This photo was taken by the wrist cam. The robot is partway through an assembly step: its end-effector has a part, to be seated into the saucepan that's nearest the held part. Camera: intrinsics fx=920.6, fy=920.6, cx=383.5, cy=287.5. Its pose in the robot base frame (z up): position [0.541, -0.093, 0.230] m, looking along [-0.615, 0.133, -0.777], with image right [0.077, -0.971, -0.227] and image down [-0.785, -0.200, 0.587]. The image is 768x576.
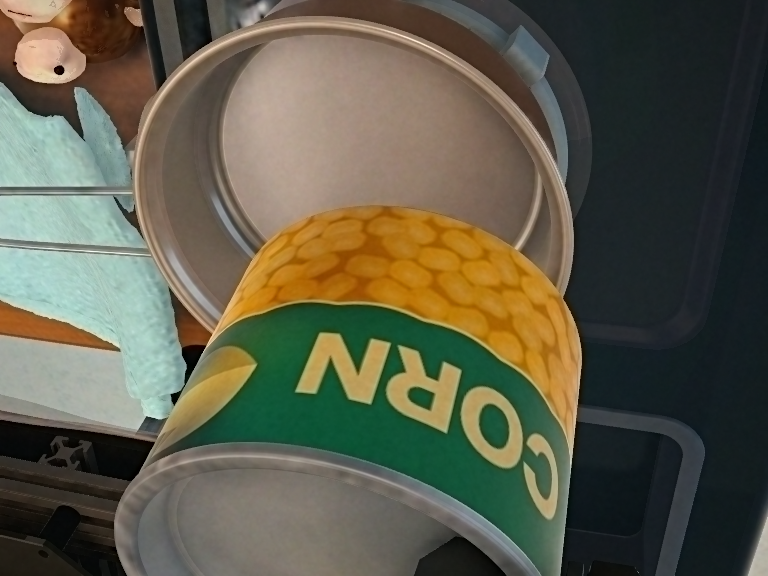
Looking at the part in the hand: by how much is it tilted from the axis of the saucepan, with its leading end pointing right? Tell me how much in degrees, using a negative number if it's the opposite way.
-1
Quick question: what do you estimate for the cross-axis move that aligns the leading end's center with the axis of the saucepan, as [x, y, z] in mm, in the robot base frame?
[1.4, 19.6, 0.0]
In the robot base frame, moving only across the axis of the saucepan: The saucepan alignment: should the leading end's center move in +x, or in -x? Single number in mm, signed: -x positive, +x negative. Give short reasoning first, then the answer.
Move right ≈ -19.4 mm, along [-0.23, -0.97, 0.00]
Move away from the camera ≈ 3.1 mm, along [-0.97, 0.23, 0.00]
x: -19.4 × -0.23 + 3.1 × -0.97 = 1.5 mm
Answer: -1.5
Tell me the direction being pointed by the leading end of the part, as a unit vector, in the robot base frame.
[0.08, 0.01, -1.00]
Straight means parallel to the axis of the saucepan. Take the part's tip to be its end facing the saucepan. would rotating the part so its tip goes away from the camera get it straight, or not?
yes
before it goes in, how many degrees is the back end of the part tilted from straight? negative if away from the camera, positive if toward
-4°
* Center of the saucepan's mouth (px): (345,238)
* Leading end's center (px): (405,344)
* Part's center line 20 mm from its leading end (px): (381,423)
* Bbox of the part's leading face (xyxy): [240, 203, 581, 456]
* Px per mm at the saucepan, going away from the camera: 3.7
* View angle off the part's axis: 46°
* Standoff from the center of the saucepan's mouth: 28.2 mm
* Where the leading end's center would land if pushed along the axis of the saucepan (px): (432,260)
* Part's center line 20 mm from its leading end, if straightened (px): (381,417)
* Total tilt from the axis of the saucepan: 4°
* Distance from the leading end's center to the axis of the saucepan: 19.6 mm
